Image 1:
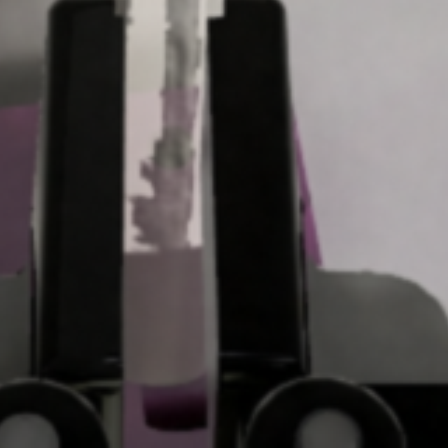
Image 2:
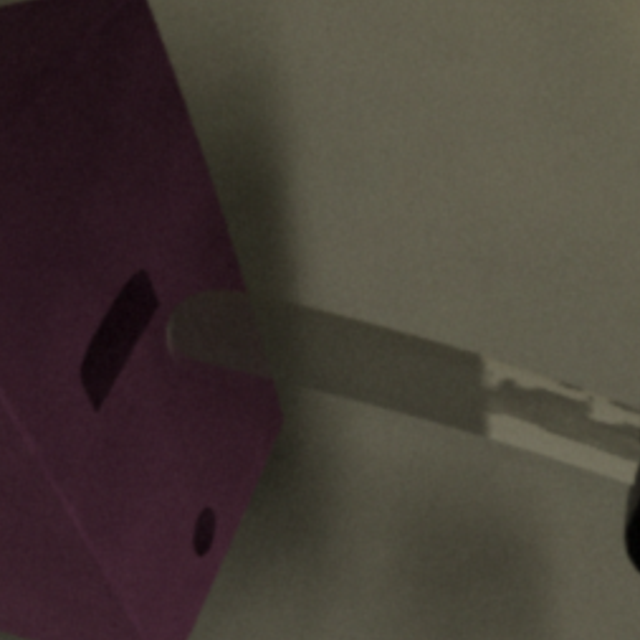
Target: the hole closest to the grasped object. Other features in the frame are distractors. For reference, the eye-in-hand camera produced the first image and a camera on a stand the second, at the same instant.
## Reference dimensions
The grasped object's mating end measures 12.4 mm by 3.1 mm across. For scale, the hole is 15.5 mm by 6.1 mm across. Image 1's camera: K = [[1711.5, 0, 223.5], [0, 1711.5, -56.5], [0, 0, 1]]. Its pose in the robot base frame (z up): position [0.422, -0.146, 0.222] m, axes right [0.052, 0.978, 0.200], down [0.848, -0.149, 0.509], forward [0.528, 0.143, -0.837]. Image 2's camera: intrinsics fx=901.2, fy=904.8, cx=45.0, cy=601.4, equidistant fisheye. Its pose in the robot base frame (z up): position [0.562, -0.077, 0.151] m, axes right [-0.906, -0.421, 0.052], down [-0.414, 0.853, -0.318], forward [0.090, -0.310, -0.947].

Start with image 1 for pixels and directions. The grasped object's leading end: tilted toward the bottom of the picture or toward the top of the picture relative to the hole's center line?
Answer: Down

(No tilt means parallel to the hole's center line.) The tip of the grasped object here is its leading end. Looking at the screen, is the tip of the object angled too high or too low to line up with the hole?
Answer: Too low

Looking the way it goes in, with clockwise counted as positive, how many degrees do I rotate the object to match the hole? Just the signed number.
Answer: -9.5

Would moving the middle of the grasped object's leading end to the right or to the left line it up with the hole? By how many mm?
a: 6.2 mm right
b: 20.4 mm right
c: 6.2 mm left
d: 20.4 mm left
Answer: a

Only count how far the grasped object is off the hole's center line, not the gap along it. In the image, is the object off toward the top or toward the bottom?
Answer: Top

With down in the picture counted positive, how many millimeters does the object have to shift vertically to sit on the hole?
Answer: 2.1 mm

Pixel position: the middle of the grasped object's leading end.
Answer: (156, 378)

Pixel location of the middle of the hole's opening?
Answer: (208, 401)

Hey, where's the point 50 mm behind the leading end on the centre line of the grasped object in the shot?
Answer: (166, 126)

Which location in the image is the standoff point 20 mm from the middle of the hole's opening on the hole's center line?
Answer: (217, 353)

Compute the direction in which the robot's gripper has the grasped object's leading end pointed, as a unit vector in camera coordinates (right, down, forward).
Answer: [-0.05, 0.67, 0.74]

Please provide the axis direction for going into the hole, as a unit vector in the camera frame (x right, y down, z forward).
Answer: [-0.06, 0.49, 0.87]

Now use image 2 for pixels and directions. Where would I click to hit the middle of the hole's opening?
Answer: (119, 333)

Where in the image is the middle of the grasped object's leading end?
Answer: (173, 317)

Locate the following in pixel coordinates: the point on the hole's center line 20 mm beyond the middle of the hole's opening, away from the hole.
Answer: (320, 350)

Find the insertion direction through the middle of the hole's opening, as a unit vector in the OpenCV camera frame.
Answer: [-0.81, -0.21, 0.54]

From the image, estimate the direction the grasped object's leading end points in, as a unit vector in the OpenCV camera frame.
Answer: [-0.86, -0.34, 0.38]

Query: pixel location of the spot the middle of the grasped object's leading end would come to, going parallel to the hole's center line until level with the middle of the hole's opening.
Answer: (152, 315)

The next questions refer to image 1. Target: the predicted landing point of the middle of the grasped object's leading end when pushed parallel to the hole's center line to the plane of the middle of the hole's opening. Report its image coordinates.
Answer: (156, 383)

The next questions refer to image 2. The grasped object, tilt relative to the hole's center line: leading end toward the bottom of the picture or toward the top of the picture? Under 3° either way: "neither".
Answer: Up

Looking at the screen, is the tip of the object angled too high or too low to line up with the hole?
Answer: Too high

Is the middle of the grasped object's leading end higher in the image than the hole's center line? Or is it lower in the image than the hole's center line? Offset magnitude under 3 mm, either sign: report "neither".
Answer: neither

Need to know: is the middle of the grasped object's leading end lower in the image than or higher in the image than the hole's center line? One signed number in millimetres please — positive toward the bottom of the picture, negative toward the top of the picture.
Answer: -1.9
